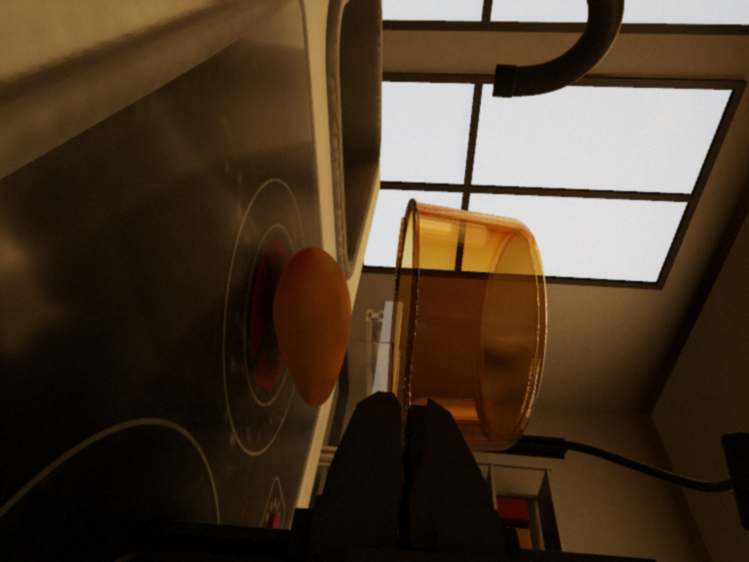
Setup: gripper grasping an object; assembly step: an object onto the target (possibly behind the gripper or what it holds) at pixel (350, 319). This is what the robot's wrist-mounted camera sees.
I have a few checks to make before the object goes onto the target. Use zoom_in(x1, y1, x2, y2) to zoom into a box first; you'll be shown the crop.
zoom_in(180, 100, 560, 480)
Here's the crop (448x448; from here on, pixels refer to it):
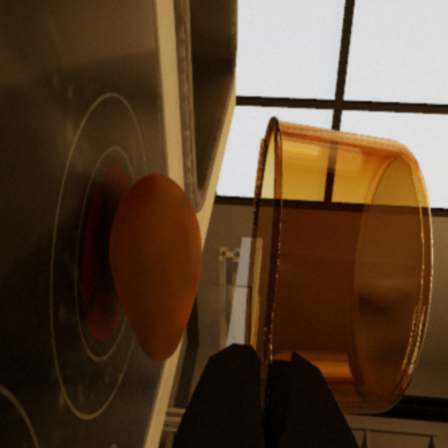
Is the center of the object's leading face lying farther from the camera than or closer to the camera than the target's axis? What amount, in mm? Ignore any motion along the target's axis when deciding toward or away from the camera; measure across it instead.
Unclear from this view: somewhere between 2 mm closer and 9 mm farther. A closer look or another angle would help.
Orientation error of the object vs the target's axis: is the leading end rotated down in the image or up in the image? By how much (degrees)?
up, 1 degree
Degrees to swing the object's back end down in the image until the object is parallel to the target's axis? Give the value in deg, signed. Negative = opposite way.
-1
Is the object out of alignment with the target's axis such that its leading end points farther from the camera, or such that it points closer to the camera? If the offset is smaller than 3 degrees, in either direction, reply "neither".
closer
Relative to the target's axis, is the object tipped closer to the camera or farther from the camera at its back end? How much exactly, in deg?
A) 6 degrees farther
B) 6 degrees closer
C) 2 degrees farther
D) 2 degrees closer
A
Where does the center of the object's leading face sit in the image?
[257, 263]
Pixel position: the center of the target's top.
[200, 259]
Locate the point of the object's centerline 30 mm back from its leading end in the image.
[359, 272]
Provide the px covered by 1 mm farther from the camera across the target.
0.5
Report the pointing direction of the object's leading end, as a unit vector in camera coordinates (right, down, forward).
[-1.00, -0.09, -0.01]
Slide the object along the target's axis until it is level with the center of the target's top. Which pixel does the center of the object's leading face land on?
[202, 259]
